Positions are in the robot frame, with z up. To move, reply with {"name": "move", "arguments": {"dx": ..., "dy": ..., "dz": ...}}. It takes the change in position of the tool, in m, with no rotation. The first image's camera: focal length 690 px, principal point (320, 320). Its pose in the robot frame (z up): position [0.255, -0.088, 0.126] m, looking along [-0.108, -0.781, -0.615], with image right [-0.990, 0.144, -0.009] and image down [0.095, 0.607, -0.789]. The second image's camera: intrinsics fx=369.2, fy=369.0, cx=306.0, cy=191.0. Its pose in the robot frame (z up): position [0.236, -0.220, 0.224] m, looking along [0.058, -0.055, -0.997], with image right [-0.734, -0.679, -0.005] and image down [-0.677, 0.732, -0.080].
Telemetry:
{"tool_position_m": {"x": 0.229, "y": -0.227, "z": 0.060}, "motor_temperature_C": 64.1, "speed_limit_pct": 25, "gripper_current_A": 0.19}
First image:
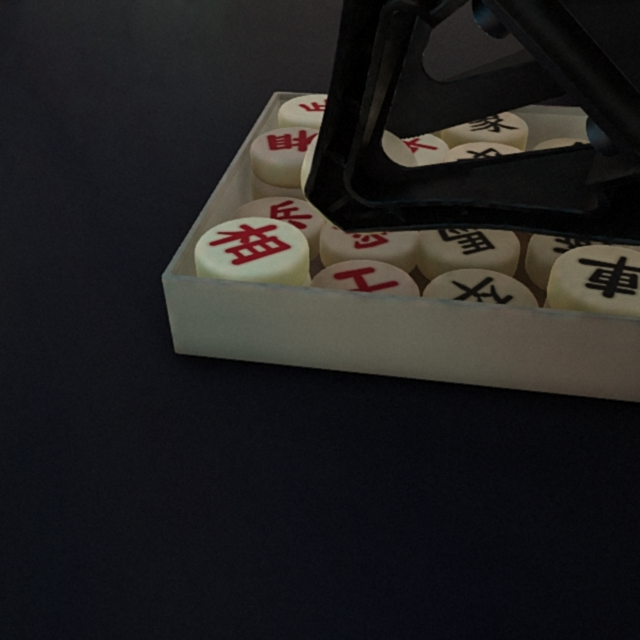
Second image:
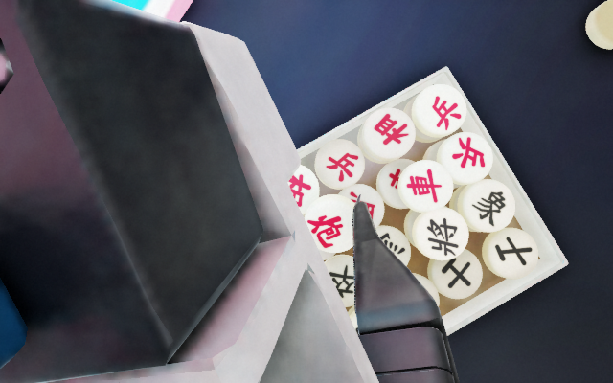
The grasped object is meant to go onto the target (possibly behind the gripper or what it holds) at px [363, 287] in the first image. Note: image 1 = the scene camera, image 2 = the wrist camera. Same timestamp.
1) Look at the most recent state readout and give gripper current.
0.19 A
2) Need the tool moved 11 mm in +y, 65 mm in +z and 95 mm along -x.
{"name": "move", "arguments": {"dx": -0.095, "dy": 0.011, "dz": 0.065}}
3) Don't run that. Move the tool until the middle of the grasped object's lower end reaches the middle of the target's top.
{"name": "move", "arguments": {"dx": 0.000, "dy": 0.011, "dz": -0.019}}
